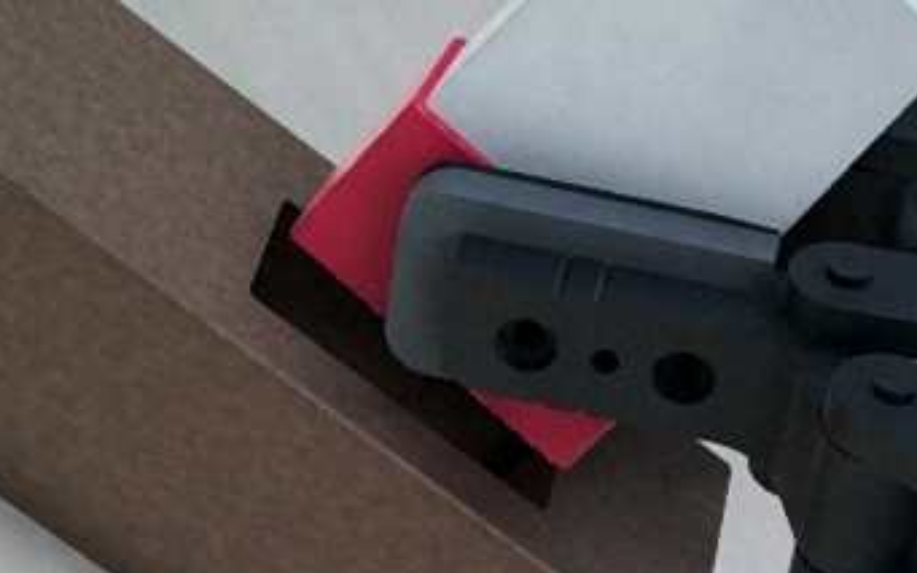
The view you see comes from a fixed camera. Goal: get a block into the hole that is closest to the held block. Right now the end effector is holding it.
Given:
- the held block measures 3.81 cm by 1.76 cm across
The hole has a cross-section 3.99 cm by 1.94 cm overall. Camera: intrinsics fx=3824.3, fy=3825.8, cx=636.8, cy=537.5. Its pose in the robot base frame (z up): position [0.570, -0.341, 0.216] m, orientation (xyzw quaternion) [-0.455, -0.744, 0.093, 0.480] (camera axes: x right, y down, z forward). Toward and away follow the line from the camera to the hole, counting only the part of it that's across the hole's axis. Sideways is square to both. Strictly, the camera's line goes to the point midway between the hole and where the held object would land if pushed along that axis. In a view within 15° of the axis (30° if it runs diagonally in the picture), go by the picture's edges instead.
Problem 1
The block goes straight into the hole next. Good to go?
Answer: No. Twist the block 8.2° counterclockwise, as seen from its rear end. Then push it straight in.

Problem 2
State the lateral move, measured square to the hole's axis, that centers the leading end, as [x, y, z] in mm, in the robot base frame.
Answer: [0.2, 0.1, 0.0]

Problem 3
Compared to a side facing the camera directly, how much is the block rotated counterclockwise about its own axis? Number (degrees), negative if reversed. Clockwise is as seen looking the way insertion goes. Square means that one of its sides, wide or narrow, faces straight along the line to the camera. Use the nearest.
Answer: 7.0

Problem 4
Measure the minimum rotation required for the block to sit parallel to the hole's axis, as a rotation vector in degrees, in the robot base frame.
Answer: [-1, 0, 0]

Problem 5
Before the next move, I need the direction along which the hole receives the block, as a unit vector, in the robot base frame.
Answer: [0.00, 0.00, -1.00]

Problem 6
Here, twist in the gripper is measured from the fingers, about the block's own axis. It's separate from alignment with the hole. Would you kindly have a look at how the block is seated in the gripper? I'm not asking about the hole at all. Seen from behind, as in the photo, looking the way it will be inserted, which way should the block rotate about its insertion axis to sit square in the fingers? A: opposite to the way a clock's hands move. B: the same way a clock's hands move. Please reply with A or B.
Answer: A

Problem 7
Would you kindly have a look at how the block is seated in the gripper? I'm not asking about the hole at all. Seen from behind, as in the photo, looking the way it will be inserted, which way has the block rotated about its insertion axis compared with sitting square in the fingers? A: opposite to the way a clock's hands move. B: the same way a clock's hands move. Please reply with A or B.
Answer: B

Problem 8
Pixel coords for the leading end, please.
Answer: (449, 317)

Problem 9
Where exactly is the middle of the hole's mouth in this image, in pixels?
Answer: (414, 354)

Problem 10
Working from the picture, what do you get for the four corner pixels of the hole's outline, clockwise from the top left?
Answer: (284, 196), (571, 411), (545, 514), (247, 293)

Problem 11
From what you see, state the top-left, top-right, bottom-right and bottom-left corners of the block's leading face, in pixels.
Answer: (338, 163), (604, 394), (563, 473), (286, 235)

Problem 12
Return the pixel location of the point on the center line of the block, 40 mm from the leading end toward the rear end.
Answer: (686, 75)

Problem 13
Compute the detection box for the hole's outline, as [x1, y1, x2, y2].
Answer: [247, 196, 571, 514]

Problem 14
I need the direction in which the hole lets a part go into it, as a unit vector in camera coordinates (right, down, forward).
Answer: [-0.63, 0.57, 0.52]

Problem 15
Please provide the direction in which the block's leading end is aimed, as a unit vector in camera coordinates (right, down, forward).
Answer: [-0.62, 0.58, 0.53]

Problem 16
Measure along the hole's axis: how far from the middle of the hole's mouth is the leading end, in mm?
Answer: 6.3 mm

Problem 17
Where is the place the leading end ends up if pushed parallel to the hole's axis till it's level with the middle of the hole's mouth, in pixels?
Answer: (414, 352)

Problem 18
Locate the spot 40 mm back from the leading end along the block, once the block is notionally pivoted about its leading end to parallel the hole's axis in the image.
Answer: (690, 76)
